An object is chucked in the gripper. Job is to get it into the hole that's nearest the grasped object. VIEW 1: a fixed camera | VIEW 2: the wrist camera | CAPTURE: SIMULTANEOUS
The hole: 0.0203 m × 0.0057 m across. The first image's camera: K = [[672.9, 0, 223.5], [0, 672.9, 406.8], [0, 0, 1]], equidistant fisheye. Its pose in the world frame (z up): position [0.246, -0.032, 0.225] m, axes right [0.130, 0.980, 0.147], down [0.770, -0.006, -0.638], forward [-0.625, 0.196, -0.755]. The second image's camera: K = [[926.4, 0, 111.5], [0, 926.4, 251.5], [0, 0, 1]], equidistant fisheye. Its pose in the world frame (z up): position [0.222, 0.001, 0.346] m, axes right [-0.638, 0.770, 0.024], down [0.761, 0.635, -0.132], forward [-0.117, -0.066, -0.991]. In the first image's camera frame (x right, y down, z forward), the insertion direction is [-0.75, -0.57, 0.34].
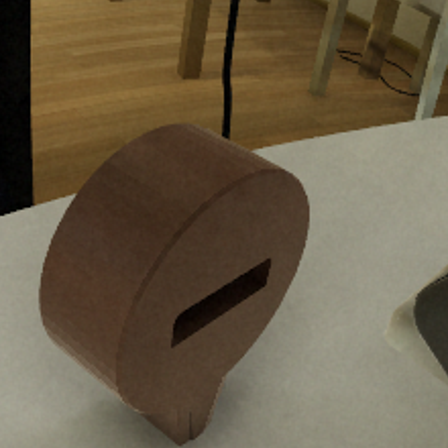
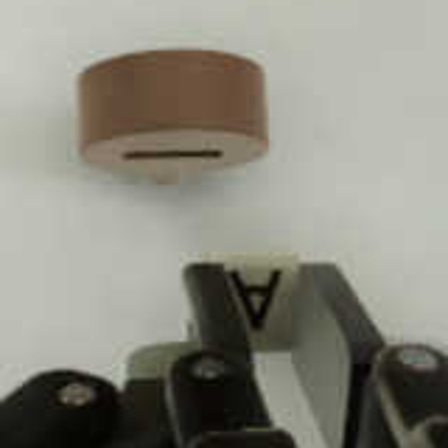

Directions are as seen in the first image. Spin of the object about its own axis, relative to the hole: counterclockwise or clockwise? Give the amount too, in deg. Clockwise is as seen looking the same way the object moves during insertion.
counterclockwise, 1°
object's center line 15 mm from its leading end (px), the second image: (255, 330)
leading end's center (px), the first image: (420, 292)
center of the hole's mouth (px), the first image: (224, 299)

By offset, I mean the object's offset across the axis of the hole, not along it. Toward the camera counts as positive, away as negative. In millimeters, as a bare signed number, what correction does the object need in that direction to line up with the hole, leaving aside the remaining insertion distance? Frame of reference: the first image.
4.6

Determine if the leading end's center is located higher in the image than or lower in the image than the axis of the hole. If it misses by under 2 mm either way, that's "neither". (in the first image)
higher

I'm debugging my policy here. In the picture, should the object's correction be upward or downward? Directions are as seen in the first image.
Downward
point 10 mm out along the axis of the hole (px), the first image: (281, 339)
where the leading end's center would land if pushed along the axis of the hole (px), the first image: (294, 214)

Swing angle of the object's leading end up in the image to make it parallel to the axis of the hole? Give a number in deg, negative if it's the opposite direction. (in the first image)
0
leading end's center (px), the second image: (252, 251)
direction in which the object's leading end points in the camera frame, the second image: [-0.02, -0.99, 0.14]
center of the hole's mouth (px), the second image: (173, 154)
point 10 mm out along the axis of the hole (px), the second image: (176, 203)
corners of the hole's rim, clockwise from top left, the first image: (174, 316), (273, 255), (265, 285), (170, 349)

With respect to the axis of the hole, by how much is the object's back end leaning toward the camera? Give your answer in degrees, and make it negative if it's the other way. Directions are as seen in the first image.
1
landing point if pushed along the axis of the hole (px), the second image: (246, 142)
